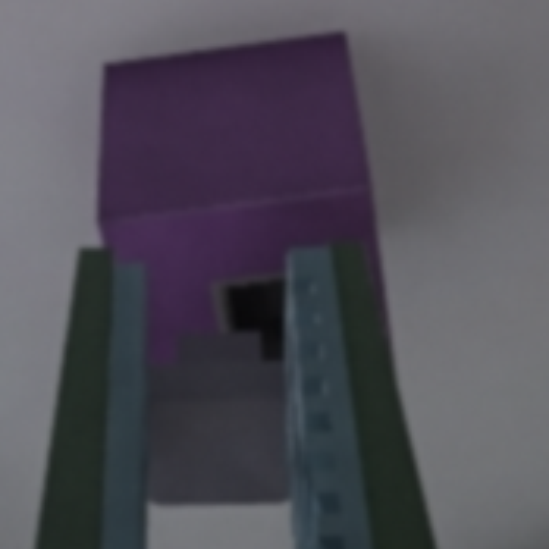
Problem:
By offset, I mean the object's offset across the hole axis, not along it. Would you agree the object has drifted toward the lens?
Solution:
Yes
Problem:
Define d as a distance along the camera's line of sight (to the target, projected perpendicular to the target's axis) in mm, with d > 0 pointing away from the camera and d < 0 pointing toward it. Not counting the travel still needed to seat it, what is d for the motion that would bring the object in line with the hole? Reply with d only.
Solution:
3
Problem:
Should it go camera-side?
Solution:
No.
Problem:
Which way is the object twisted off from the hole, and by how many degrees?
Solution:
Clockwise, 8.8°
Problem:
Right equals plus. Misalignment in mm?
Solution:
-8 mm
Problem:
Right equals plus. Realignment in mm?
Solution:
8 mm
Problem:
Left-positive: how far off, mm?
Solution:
8 mm
